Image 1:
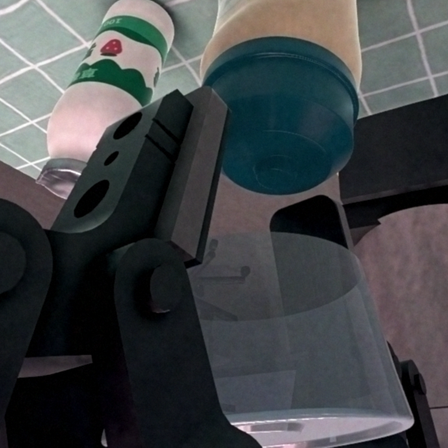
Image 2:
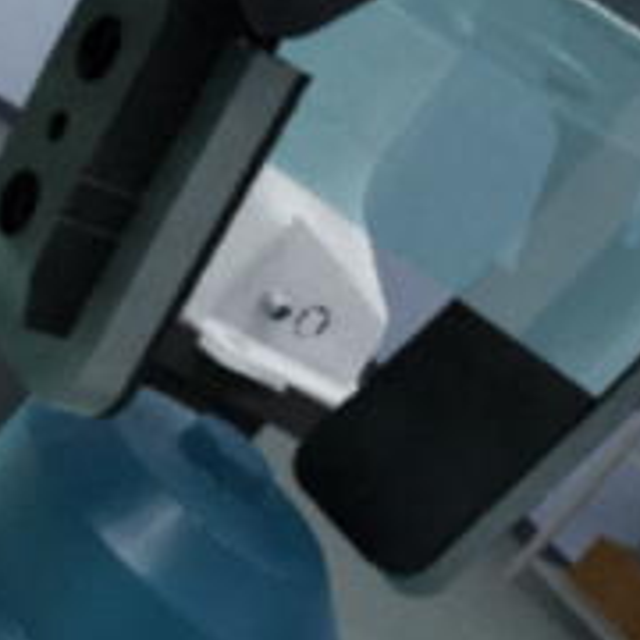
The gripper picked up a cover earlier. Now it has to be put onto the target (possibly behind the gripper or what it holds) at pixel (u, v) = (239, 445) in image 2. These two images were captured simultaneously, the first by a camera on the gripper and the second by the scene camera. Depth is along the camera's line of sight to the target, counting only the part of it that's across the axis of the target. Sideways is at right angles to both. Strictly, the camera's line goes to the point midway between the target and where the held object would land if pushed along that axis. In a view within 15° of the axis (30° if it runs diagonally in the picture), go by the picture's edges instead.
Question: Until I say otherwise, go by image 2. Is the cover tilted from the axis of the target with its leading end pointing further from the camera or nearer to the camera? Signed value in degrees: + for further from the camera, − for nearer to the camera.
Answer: -5

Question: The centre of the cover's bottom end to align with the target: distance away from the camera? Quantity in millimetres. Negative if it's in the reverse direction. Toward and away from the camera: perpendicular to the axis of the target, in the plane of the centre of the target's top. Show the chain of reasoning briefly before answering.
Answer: Image 2: leading end at [382, 245], target at [239, 445]
Image 1: leading end at [250, 284], target at [275, 180]
Let g be the gap along the axis, d the offset away from image 2's camera, and s the offset to the right in image 2
s ≈ -1.5 mm
In image 2 it looks 25.5 mm out along the axis: 0.96 g + 0.27 d = 25.5
In image 1 it looks -4.3 mm across the axis (right is positive): 0.96 d - 0.27 s = -4.3
Solving: g = 27.9 mm, d = -4.9 mm
Answer: +4.9

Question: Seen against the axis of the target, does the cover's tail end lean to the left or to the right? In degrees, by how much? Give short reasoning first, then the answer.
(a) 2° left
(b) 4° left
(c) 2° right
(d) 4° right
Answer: Leading end at [382, 245]
20 mm back along its center line: [497, 90]
If it were straight, that would be at [505, 93]
The difference has a component of 7.8 px to the left
At about 10.33 px/mm, that's 7.8 / 10.33 = 0.8 mm
Its tail end leans asin(0.8 / 20) = 2° that way, so its leading end points to the right
Answer: a
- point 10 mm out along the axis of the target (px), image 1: [274, 214]
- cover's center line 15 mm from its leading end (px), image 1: [252, 366]
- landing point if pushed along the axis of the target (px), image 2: [220, 445]
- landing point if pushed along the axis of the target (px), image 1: [259, 173]

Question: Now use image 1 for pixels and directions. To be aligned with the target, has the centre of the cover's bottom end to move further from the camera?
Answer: yes
